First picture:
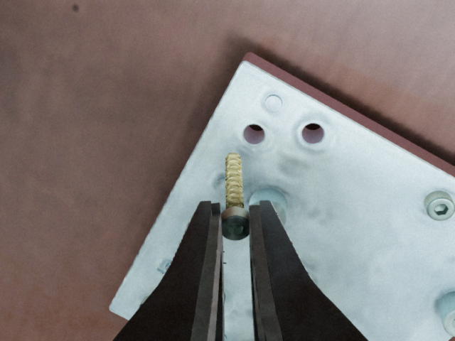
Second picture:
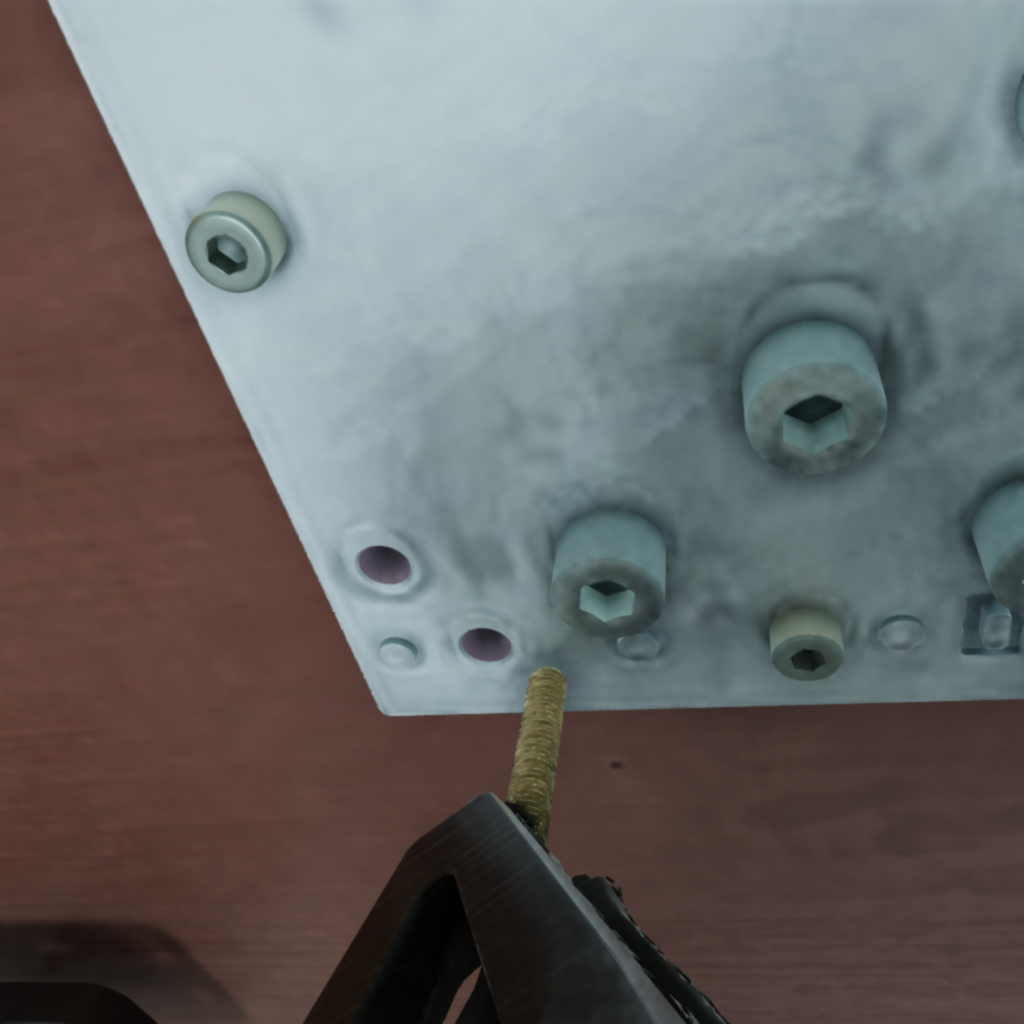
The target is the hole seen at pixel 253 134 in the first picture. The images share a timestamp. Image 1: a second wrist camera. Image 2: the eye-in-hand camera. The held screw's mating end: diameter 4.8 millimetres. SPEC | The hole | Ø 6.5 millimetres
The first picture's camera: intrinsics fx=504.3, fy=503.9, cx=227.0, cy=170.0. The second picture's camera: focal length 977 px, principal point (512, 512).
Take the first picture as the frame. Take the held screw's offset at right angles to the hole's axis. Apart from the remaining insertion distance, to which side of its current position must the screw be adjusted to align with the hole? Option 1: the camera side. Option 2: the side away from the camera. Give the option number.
1
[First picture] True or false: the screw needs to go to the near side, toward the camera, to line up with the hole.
True
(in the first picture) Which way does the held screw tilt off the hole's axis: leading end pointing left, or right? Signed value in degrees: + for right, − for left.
-11
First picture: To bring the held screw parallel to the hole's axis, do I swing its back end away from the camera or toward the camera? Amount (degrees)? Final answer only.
Toward, 5°
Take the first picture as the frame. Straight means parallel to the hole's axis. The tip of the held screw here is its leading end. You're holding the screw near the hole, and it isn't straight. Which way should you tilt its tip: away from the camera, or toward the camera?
away
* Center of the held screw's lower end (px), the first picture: (233, 157)
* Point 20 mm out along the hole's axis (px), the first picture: (245, 162)
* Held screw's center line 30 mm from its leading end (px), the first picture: (235, 218)
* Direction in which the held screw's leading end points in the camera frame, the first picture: [-0.01, -0.55, 0.84]
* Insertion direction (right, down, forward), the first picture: [0.15, -0.43, 0.89]
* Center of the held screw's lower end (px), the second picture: (548, 677)
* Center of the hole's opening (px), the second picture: (485, 647)
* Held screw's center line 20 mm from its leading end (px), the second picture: (530, 792)
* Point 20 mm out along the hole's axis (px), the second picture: (459, 778)
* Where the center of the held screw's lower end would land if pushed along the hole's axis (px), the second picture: (551, 656)
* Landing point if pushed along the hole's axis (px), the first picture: (234, 152)
